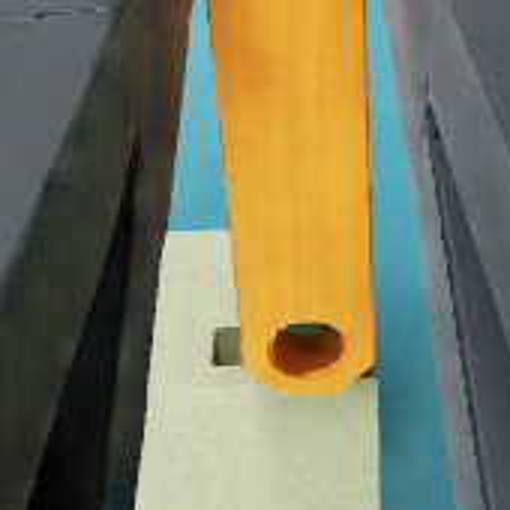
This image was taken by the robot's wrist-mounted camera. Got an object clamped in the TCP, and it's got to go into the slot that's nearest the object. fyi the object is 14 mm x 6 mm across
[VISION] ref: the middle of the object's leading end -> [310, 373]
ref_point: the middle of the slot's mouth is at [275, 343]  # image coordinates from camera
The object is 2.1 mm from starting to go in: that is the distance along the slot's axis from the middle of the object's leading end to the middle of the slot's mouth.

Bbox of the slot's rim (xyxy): [210, 322, 338, 366]
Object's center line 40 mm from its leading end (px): [292, 76]
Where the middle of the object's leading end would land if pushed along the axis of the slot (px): [311, 389]

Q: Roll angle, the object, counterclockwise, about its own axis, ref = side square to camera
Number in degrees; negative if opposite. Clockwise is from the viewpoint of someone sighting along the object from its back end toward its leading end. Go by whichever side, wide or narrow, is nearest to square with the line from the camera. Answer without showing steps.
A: -3

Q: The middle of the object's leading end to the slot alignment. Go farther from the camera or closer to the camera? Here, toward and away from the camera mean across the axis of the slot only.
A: Farther

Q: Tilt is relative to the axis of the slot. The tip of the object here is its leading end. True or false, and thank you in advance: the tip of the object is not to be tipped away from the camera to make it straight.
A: True

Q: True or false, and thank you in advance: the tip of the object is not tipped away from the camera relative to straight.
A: False
